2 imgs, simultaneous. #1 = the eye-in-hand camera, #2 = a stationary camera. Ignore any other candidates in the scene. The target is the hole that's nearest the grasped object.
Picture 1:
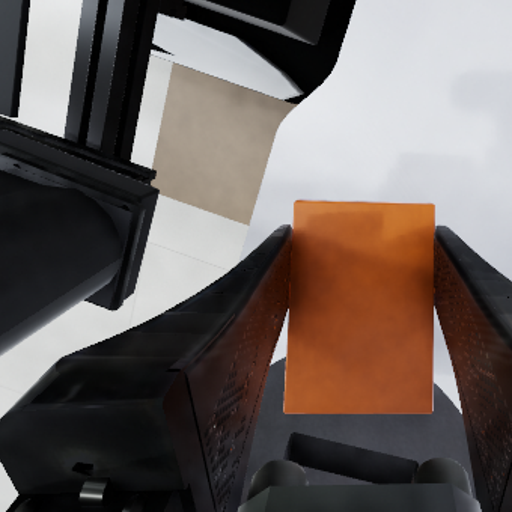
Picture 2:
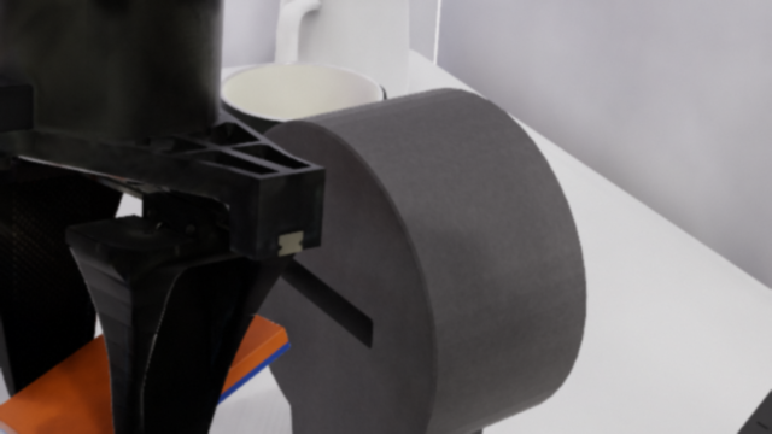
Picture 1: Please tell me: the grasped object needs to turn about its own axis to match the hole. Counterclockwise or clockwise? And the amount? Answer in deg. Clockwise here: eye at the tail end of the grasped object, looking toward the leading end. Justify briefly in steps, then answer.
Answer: Across its leading end, its midline runs from (285, 406) to (431, 406)
Matched to the hole, that would run from (287, 402) to (432, 411)
So it's rolled about 5° counterclockwise
So: 5° clockwise
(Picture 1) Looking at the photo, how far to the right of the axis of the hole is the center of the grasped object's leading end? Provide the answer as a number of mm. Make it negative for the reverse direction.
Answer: -1.9
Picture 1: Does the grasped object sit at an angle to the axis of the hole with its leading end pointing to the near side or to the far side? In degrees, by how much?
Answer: 15° to the near side
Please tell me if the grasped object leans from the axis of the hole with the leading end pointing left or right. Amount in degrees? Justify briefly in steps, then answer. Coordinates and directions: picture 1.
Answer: Leading end at (359, 406)
50 mm back along its center line: (363, 257)
If it were straight, that would be at (386, 277)
The difference has a component of 28.3 px left
At about 2.98 px/mm, that's 28.3 / 2.98 = 9.5 mm
Its tail end leans asin(9.5 / 50) = 11° that way, so its leading end points right
So: 11° right
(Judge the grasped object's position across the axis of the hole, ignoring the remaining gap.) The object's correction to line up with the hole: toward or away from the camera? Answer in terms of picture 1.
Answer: Away
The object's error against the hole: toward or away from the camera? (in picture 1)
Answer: Toward
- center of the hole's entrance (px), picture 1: (352, 461)
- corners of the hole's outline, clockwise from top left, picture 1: (291, 431), (418, 461), (420, 494), (282, 461)
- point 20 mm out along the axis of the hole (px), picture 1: (361, 419)
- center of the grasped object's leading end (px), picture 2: (234, 310)
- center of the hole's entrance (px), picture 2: (324, 297)
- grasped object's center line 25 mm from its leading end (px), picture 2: (169, 358)
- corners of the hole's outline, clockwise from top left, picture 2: (280, 248), (373, 320), (371, 350), (280, 276)
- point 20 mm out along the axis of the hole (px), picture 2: (270, 314)
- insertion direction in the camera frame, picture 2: [0.81, -0.23, 0.55]
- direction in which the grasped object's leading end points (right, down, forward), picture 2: [0.68, -0.52, 0.52]
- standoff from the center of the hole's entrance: 34.0 mm
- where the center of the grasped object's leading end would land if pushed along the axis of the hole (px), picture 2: (329, 281)
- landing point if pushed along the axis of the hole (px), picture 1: (343, 482)
